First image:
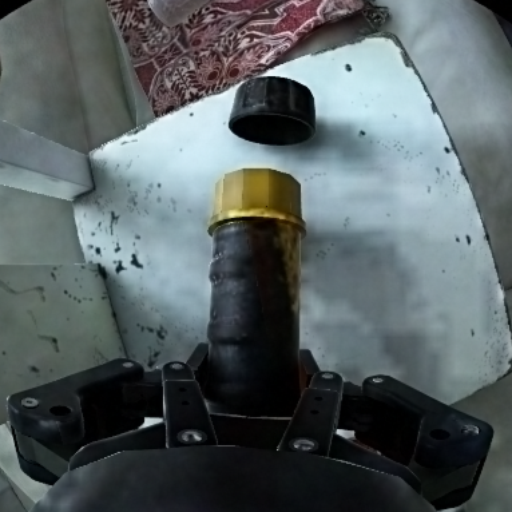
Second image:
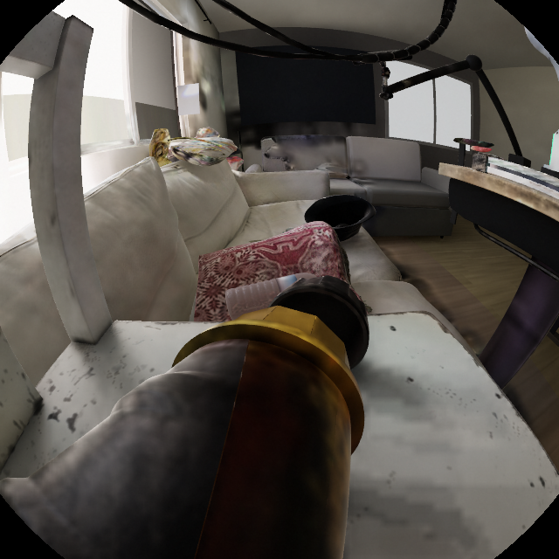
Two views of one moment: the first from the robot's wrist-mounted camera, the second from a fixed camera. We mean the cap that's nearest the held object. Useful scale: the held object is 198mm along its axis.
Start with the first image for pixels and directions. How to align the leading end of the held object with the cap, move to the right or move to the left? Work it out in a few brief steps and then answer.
Leading end at [258, 188], cap at [271, 131]
Gap along the axis ≈ 37.2 mm
Pushed straight in, it lands at [264, 124]
Its miss has a component of 8.3 px to the left
Scale that way ≈ 1.72 px/mm
Offset = 8.3 / 1.72 = 4.8 mm
Final answer: right

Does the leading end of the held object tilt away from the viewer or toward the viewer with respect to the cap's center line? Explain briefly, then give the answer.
If it were straight, the held object would be seen about 78° from end-on
It's seen about 64° from end-on
Its tail end leans 78 - 64 = 14° toward the viewer, so its leading end points away from the viewer
Final answer: away

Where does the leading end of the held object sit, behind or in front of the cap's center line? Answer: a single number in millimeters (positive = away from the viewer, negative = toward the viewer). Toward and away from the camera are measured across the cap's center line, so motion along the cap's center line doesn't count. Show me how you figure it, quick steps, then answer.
The first image: leading end at [258, 188], cap at [271, 131]
The second image: leading end at [280, 373], cap at [313, 338]
Let g be the gap along the axis, d the offset away from the first image's camera, and s the offset to the right in the first image
s ≈ -4.8 mm
In the first image it looks 31.4 mm out along the axis: 0.93 g + 0.37 d = 31.4
In the second image it looks 14.9 mm out along the axis: 0.58 g + 0.81 d - 0.04 s = 14.9
Solving: g = 37.1 mm, d = -8.4 mm
Final answer: -8.4

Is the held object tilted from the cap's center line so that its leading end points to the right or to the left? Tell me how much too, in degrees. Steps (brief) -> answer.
Leading end at [258, 188]
50 mm back along its center line: [256, 281]
If it were straight, that would be at [250, 282]
The difference has a component of 6.1 px to the right
At about 1.98 px/mm, that's 6.1 / 1.98 = 3.1 mm
Its tail end leans asin(3.1 / 50) = 4° that way, so its leading end points to the left
Final answer: 4° left
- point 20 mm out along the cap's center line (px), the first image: [269, 163]
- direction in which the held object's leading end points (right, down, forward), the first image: [0.02, -0.90, 0.43]
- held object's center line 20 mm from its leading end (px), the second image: [263, 408]
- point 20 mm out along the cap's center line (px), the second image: [301, 364]
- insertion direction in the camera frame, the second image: [0.34, -0.33, 0.88]
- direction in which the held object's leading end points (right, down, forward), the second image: [0.22, -0.12, 0.97]
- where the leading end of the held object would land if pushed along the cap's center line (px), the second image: [308, 320]
